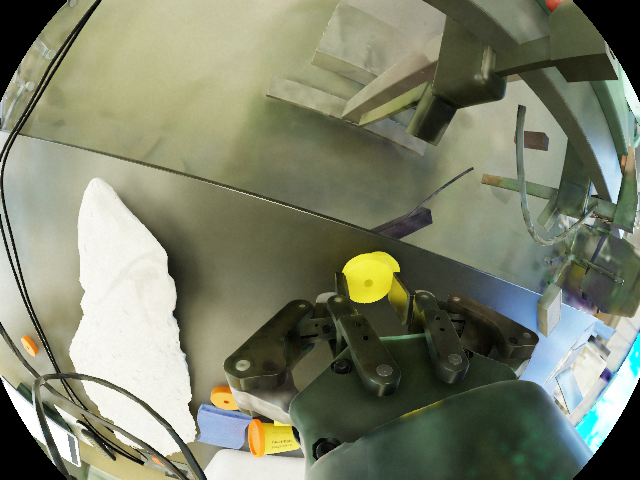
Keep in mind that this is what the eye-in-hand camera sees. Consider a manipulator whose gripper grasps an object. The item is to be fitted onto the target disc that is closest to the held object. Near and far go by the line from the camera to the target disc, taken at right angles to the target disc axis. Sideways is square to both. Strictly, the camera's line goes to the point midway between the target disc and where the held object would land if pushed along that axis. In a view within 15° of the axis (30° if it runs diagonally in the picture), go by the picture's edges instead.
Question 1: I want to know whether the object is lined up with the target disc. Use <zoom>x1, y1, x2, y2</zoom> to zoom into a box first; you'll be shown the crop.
<zoom>300, 210, 430, 340</zoom>
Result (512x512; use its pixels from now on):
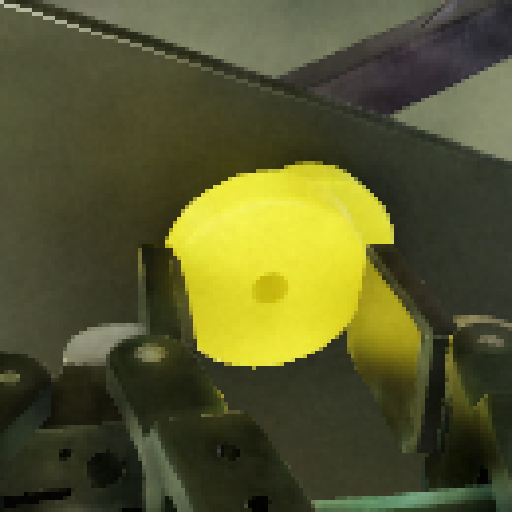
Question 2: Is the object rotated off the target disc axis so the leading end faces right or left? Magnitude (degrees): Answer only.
right, 10.8°
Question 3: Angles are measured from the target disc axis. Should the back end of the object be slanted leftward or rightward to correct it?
It should be slanted rightward.
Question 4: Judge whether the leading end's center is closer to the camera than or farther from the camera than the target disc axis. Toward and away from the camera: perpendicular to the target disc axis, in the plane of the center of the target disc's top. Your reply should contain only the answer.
closer
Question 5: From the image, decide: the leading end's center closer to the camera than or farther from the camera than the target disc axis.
closer
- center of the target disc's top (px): (315, 266)
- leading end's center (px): (259, 256)
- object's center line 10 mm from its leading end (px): (269, 286)
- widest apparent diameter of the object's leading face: 196 px
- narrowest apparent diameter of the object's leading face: 161 px
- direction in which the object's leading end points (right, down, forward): [-0.01, -0.41, 0.91]
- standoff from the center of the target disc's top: 6.9 mm
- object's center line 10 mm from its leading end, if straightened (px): (279, 281)
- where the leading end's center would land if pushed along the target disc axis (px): (247, 240)
